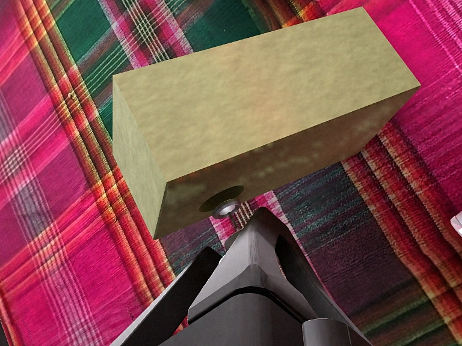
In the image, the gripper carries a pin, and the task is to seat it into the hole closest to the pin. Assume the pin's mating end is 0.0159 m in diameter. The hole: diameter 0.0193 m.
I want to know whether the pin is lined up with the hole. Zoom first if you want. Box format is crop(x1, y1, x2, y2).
crop(160, 150, 260, 250)
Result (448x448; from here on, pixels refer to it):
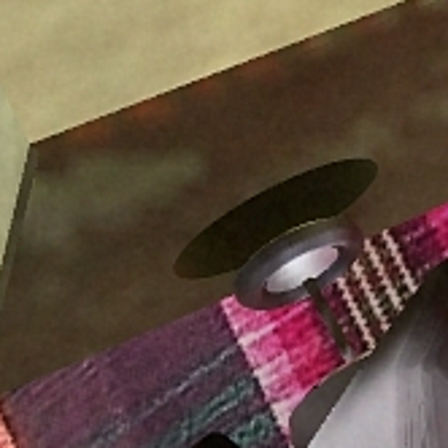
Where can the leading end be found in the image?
(290, 248)
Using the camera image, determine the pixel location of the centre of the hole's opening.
(276, 220)
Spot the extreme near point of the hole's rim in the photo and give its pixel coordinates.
(261, 191)
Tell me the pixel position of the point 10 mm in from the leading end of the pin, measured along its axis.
(343, 344)
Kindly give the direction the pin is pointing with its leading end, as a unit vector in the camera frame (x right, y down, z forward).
[-0.46, -0.80, 0.39]
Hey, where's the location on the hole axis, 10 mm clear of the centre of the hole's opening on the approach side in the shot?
(331, 322)
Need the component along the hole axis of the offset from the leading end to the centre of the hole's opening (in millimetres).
1 mm
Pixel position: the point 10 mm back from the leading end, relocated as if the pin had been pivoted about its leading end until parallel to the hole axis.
(343, 347)
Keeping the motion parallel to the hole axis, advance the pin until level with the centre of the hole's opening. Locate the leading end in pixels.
(286, 241)
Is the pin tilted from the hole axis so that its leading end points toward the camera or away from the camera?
Away
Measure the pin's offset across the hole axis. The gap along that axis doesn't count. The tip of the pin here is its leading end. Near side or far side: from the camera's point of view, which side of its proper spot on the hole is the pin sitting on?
Far side
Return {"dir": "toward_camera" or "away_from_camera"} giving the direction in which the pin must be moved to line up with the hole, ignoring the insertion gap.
{"dir": "toward_camera"}
